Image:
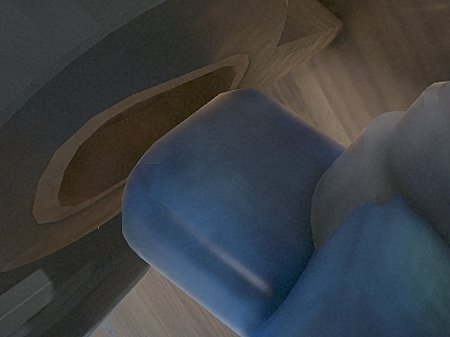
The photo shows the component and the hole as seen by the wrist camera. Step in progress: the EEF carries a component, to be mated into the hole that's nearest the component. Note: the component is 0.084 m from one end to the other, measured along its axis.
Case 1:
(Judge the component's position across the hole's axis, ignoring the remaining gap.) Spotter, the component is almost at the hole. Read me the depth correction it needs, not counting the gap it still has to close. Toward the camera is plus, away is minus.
-2.9 mm
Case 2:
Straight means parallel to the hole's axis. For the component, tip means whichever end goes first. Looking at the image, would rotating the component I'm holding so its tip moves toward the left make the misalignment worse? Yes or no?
Yes
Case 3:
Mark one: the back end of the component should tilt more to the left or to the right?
left
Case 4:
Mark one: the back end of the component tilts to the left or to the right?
right
